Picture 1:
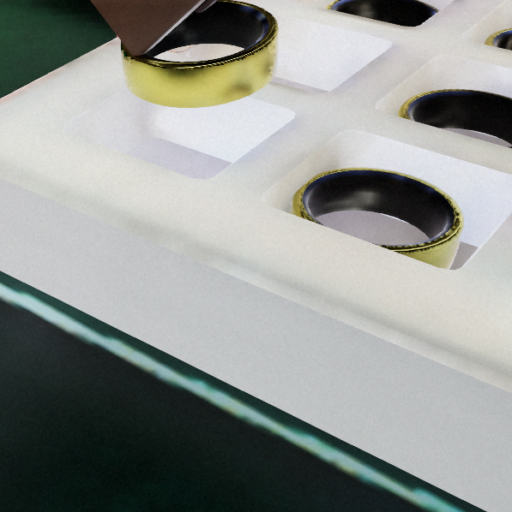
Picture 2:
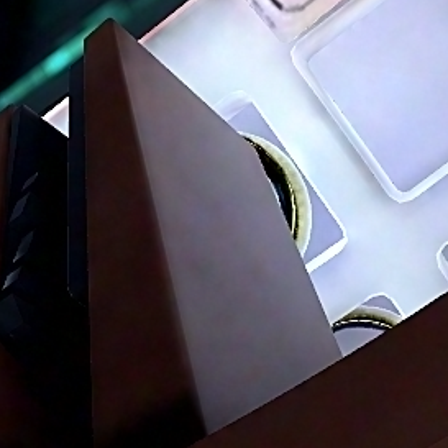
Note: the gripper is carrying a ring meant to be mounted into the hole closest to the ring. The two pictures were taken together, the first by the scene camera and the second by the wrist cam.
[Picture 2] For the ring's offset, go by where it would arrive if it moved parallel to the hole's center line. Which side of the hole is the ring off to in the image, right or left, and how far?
Right, 3.1 mm
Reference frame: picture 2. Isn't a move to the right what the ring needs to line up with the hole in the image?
No
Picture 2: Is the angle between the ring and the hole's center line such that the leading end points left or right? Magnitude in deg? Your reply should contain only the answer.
right, 7 degrees
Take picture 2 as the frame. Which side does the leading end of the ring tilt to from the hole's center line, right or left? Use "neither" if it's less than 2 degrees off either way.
right
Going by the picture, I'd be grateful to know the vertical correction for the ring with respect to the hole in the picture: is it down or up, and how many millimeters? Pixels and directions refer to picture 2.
Down, 0.6 mm
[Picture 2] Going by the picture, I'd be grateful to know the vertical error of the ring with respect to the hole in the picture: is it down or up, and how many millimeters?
Up, 0.6 mm
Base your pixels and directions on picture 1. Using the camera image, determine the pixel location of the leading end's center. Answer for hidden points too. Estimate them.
(199, 73)
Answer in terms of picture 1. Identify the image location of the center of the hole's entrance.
(178, 120)
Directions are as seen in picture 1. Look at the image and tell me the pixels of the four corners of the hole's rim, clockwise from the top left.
(58, 128), (156, 70), (298, 113), (205, 181)
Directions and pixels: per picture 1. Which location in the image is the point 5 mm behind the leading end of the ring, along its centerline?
(198, 43)
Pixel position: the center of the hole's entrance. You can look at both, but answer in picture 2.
(220, 217)
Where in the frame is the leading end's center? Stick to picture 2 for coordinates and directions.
(229, 216)
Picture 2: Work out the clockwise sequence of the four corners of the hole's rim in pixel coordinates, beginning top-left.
(99, 194), (241, 86), (350, 240), (198, 343)
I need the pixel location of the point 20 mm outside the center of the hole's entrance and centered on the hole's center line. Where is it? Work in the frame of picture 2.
(181, 228)
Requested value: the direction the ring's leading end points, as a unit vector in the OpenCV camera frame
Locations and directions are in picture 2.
[0.46, 0.07, 0.89]
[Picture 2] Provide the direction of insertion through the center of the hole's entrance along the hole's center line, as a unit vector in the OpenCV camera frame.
[0.34, 0.08, 0.94]
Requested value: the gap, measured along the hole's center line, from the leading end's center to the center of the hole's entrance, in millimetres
7.3 mm
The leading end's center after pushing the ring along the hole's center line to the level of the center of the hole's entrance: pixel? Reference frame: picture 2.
(241, 213)
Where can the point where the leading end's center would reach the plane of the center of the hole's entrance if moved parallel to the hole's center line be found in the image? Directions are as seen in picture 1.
(195, 116)
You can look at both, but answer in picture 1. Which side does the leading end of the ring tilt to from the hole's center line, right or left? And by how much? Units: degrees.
right, 7 degrees
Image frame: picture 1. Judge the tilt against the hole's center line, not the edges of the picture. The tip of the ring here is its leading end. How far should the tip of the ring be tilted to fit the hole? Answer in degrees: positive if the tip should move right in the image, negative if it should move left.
-7°
